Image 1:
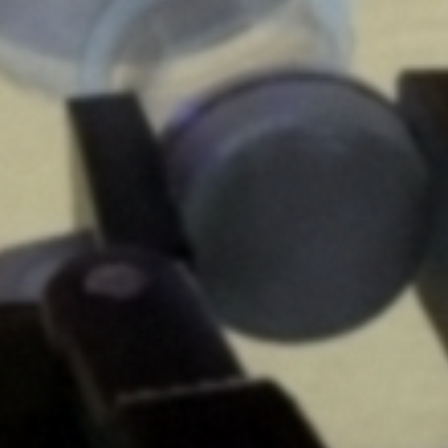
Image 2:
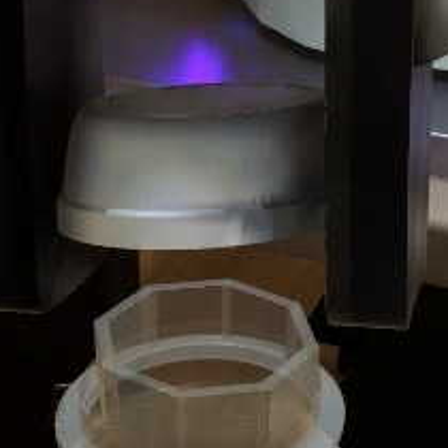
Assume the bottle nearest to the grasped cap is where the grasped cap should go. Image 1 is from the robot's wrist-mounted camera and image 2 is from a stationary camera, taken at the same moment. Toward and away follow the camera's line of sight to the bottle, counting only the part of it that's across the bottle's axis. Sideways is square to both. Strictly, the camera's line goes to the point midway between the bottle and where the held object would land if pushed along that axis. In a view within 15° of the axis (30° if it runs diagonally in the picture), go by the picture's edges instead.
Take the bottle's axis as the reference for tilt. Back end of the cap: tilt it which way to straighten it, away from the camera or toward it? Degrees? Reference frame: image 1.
Away from the camera, 16°

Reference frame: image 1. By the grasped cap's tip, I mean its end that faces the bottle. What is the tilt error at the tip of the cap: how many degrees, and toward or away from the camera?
16° away from the camera

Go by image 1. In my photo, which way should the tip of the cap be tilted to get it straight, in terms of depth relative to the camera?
Toward the camera
